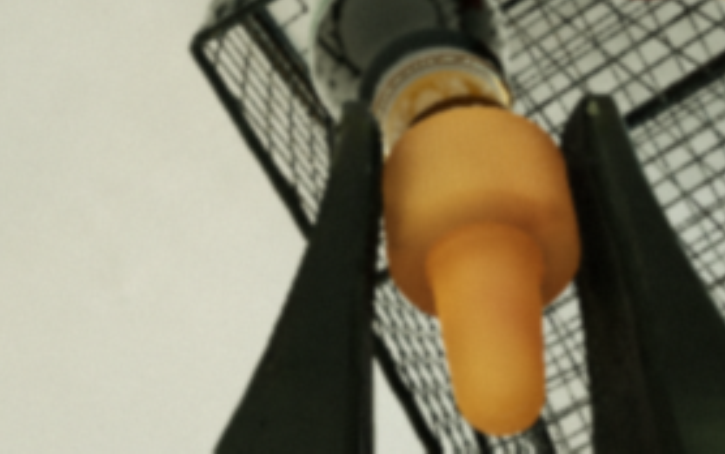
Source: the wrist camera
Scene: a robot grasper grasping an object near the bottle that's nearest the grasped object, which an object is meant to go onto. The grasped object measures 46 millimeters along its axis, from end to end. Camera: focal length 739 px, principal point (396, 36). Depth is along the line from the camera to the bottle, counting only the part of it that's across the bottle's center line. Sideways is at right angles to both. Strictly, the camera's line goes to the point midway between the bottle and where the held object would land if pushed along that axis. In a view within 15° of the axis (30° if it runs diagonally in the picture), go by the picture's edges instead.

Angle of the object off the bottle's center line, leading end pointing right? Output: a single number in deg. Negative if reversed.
13
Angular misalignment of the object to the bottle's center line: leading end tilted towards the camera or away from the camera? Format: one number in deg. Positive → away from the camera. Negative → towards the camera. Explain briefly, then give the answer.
Leading end at (473, 180)
30 mm back along its center line: (489, 320)
If it were straight, that would be at (523, 279)
The difference has a component of 27.9 px away from the camera
At about 6.04 px/mm, that's 27.9 / 6.04 = 4.6 mm
Its rear end leans asin(4.6 / 30) = 9° that way, so its leading end points towards the camera
Answer: -9
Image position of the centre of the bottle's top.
(463, 158)
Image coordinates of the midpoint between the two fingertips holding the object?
(471, 119)
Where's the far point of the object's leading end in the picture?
(507, 240)
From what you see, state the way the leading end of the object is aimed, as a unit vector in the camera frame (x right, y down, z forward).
[0.01, -0.49, 0.87]
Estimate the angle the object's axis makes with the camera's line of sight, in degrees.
41 degrees
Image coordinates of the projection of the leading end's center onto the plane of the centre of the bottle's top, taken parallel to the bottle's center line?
(461, 157)
